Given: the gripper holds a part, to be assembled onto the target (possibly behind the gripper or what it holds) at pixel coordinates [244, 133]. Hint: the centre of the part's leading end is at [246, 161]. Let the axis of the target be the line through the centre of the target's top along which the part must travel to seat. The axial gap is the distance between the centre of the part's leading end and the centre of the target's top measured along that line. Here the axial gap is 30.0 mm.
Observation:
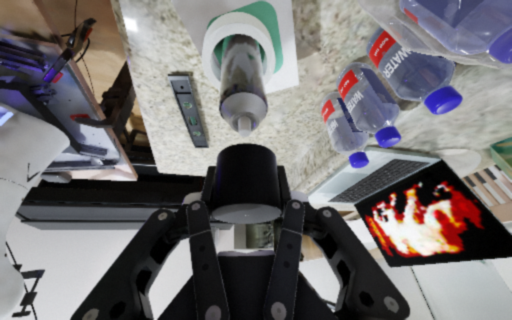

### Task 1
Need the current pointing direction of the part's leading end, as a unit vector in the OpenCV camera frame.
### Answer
[-0.03, -0.84, 0.54]

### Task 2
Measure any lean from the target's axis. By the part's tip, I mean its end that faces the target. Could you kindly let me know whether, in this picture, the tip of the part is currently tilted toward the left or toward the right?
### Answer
The tip is tilted toward the right.

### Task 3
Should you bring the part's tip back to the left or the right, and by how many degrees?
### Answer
The left, 2°

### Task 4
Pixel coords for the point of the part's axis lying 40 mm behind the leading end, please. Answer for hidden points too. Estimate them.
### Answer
[247, 205]

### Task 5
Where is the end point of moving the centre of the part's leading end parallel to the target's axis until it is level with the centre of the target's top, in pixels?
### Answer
[245, 134]

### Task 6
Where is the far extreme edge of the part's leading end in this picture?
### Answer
[247, 175]

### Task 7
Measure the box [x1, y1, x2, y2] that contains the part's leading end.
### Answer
[217, 142, 276, 175]

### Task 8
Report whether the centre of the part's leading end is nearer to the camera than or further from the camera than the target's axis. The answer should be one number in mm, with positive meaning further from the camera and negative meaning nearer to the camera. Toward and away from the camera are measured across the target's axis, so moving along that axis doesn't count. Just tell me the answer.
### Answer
1.7

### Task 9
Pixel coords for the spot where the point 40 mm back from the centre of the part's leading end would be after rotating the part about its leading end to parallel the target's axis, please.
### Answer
[248, 205]
